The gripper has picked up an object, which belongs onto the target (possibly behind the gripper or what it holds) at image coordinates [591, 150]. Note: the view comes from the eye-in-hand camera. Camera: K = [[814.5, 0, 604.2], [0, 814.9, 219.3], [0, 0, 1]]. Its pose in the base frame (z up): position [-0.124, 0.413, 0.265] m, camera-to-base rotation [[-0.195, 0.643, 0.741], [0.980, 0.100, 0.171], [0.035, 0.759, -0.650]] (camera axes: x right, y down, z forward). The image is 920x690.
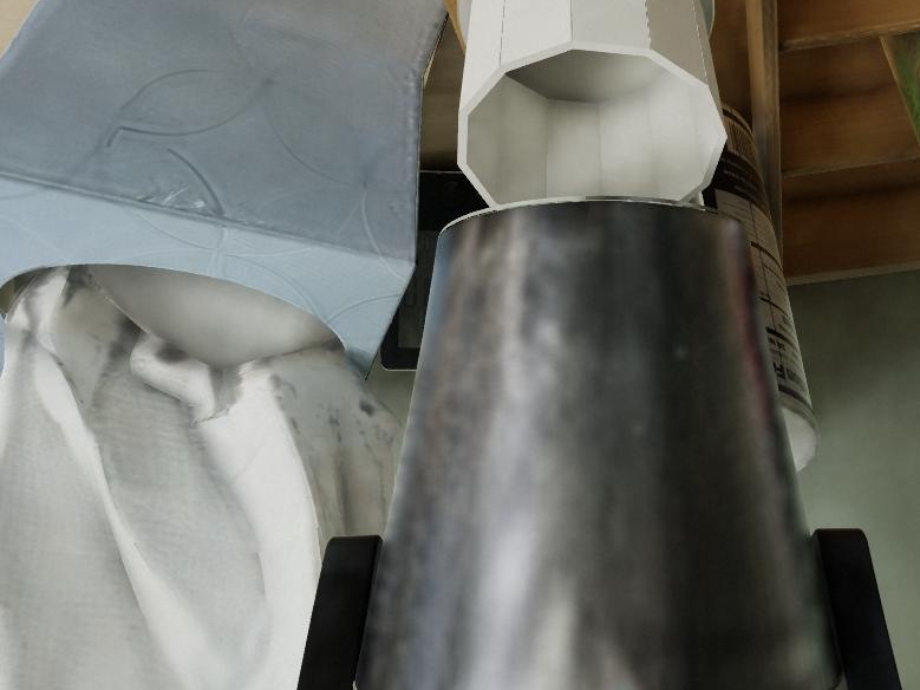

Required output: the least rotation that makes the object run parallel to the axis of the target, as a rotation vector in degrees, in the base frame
[4, -25, 0]
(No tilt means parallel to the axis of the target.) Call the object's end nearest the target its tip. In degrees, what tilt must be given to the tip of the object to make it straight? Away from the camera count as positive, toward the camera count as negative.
+25°
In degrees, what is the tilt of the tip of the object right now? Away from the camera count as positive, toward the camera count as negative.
-25°
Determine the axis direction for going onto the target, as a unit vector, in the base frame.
[0.00, 0.00, -1.00]
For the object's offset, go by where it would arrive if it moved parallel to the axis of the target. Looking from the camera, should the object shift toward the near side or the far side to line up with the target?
Near side
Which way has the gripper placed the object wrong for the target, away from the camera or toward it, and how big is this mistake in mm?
Away from the camera, 8.1 mm.
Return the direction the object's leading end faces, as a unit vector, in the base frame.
[-0.42, -0.07, -0.91]
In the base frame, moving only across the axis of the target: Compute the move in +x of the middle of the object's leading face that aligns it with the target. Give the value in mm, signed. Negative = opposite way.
-7.9
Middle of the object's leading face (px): (593, 241)
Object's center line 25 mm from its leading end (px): (596, 405)
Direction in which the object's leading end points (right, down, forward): [-0.02, -0.96, 0.27]
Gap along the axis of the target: 11.9 mm
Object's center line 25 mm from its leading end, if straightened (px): (598, 383)
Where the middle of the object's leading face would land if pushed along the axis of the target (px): (591, 185)
